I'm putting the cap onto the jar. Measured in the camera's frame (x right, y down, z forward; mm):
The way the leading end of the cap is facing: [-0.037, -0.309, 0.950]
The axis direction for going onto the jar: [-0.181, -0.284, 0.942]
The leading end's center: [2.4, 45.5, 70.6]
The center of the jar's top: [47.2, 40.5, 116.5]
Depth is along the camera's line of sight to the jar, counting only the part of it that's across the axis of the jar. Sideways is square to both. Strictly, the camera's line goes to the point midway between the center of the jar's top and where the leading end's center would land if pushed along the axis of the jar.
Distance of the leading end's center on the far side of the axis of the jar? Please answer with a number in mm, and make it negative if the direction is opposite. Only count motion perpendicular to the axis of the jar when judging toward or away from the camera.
-33.0

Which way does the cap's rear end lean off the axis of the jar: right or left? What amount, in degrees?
left, 8°

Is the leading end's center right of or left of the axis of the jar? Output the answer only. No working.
left
